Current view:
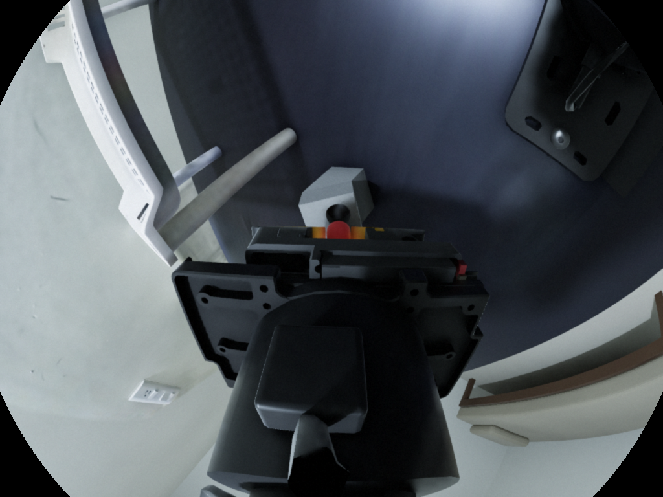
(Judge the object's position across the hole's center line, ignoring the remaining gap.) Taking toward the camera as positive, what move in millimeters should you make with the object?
6.4 mm

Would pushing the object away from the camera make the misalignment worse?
Yes
